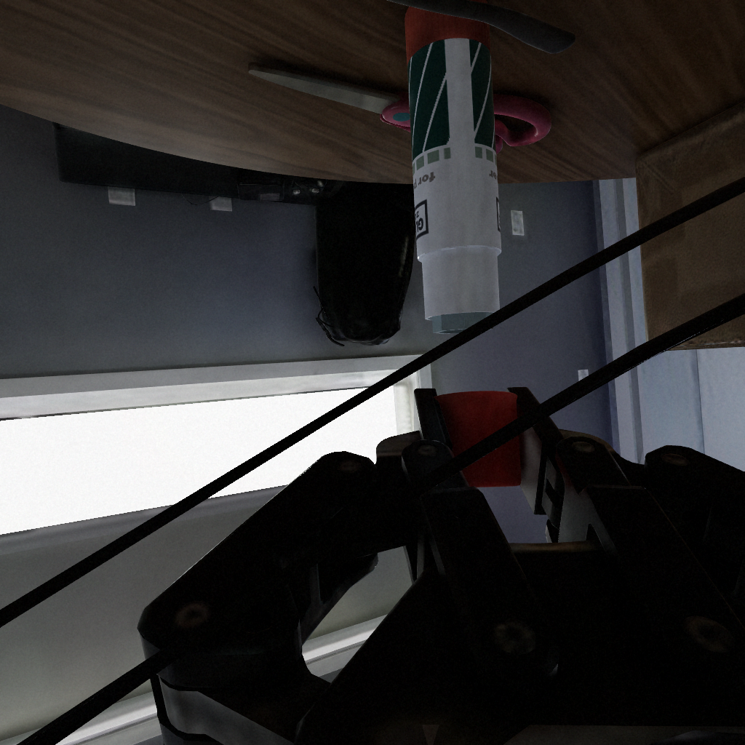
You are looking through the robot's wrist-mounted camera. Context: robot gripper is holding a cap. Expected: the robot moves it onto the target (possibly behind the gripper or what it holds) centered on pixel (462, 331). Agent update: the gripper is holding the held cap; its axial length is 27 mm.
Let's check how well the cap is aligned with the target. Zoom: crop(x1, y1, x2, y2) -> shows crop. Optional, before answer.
crop(370, 310, 630, 570)
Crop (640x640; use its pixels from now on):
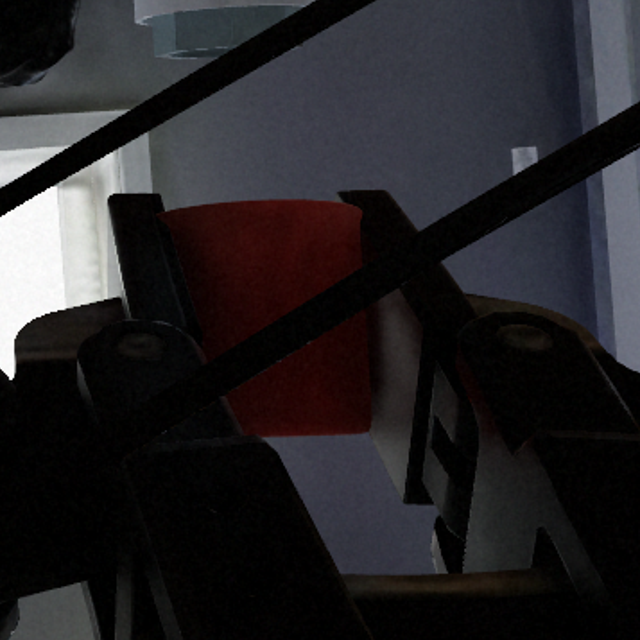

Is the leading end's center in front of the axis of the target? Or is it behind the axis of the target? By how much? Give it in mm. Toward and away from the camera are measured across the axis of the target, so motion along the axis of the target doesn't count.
Hard to tell from this view: probably between 8.0 mm in front and 6.0 mm behind. I'd look again from closer, or from another side.

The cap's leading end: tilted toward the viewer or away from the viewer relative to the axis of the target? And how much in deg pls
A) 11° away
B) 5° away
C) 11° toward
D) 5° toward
A

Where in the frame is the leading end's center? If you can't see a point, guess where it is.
(252, 216)

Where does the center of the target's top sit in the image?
(228, 52)

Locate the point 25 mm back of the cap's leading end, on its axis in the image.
(265, 422)

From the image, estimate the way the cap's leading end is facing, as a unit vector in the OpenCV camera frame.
[-0.02, -0.98, 0.20]

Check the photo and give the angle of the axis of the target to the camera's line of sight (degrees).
86°

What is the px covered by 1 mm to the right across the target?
7.9

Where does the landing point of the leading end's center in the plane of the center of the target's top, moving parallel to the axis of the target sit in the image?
(243, 47)
